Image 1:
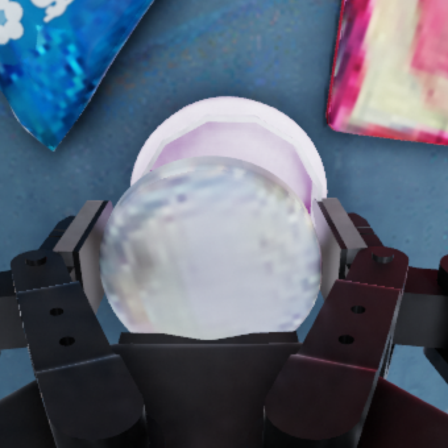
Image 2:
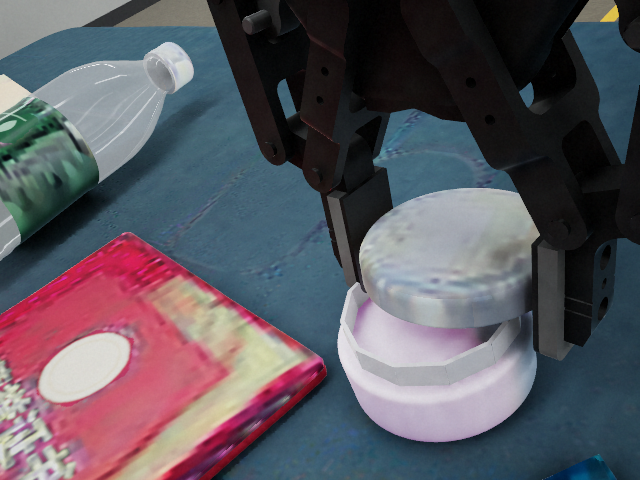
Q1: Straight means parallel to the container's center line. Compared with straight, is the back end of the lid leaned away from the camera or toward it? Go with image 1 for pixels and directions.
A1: Away from the camera

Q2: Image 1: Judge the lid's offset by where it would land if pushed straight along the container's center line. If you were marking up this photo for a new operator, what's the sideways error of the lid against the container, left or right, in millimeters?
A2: Left, 6.3 mm

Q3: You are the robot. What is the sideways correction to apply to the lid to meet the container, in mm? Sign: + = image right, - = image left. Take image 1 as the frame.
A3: +6.3 mm

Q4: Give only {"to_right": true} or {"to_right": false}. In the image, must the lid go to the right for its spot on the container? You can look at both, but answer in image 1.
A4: {"to_right": true}

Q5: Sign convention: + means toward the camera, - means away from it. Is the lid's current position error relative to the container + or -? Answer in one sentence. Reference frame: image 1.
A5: The error is -.

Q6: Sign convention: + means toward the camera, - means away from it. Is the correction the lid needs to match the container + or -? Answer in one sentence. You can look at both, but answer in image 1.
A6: The correction is +.

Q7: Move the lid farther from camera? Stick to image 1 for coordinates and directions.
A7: No
